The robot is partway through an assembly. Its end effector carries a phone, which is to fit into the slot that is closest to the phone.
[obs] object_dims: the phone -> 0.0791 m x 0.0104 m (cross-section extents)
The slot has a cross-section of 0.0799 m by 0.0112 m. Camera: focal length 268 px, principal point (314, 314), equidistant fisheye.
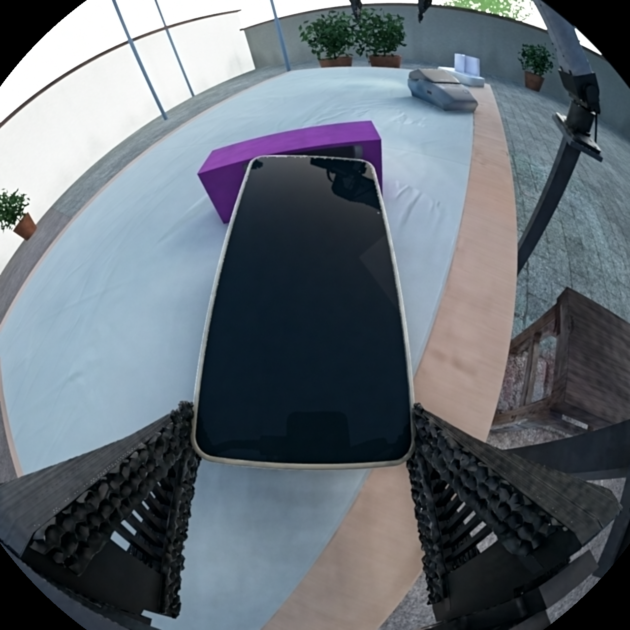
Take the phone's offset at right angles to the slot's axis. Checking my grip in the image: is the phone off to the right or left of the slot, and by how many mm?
Right, 7.4 mm
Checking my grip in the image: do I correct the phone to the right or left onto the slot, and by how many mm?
Left, 7.4 mm
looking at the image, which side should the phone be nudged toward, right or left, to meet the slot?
left
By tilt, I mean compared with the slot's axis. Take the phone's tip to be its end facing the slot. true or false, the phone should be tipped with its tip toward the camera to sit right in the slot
false
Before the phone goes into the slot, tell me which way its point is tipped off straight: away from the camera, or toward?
Toward
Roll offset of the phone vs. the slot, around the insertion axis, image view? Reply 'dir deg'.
cw 13
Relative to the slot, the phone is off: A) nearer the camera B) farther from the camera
A
